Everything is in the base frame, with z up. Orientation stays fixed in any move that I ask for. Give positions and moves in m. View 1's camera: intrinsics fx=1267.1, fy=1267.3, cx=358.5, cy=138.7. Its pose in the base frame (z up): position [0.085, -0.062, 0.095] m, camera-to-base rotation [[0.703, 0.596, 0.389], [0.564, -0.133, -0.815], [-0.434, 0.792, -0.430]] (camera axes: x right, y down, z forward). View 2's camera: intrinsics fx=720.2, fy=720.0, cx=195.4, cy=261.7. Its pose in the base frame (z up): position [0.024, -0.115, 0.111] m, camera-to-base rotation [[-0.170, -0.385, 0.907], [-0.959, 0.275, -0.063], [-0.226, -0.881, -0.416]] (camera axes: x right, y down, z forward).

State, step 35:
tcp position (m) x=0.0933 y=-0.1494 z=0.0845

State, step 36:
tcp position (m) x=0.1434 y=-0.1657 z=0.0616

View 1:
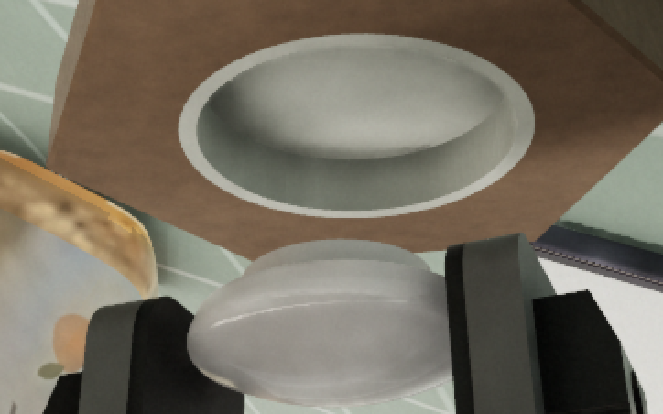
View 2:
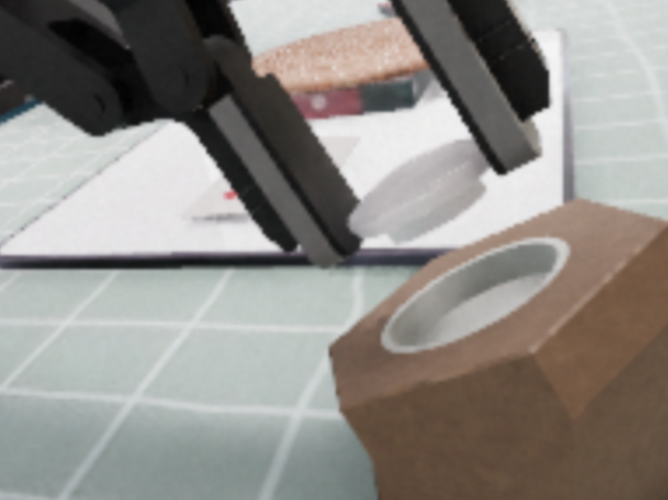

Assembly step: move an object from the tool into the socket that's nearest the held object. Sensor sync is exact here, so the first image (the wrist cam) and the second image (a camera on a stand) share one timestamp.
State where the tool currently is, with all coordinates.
x=0.1434 y=-0.1657 z=0.0616
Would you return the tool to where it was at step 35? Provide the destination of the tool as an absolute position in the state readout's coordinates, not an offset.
x=0.0933 y=-0.1494 z=0.0845
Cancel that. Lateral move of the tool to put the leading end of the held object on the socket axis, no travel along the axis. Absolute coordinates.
x=0.1440 y=-0.1631 z=0.0605
